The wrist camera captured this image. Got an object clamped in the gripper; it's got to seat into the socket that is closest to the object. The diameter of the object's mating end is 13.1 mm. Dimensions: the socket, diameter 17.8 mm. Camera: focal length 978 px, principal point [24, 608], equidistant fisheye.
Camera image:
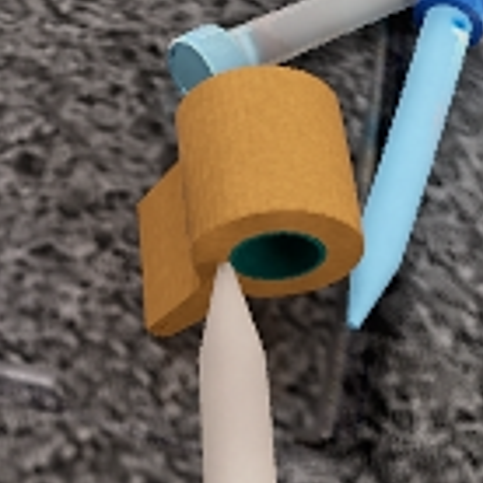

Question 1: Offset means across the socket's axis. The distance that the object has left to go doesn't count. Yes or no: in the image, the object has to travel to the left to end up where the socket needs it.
No
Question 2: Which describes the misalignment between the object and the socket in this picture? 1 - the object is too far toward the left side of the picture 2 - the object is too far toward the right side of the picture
1
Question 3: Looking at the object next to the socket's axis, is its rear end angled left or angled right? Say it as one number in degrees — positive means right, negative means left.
-1
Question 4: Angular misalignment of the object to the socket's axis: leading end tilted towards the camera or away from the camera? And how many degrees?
5° away
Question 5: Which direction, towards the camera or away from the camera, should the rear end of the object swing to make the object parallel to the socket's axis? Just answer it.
Away
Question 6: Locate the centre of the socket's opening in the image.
[277, 256]
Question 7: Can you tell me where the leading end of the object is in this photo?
[224, 267]
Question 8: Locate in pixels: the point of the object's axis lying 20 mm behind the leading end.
[231, 349]
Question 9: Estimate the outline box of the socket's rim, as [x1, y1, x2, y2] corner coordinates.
[234, 234, 320, 277]
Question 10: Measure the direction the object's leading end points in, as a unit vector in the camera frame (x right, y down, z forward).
[0.02, -0.97, 0.25]
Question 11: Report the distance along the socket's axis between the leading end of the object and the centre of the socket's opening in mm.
2 mm
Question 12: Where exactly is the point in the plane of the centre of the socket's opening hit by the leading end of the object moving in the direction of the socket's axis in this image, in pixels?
[224, 259]
